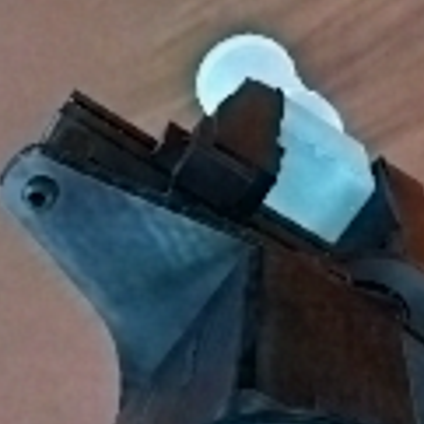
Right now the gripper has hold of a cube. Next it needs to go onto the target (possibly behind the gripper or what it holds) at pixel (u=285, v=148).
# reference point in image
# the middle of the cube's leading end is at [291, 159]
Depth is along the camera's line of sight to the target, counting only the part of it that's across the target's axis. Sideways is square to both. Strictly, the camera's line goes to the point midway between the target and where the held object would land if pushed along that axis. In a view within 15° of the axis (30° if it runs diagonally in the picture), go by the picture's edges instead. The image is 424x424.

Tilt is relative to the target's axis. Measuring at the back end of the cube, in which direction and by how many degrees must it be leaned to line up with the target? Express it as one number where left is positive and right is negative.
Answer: -9°
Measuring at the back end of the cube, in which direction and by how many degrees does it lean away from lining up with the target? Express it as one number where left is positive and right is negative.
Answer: +9°
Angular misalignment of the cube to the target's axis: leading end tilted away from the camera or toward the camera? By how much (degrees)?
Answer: Away, 8 degrees
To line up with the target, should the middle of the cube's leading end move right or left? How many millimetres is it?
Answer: Right, 0.1 mm
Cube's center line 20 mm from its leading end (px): [293, 195]
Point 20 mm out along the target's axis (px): [306, 184]
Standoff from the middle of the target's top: 6.4 mm
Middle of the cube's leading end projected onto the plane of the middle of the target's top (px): [284, 149]
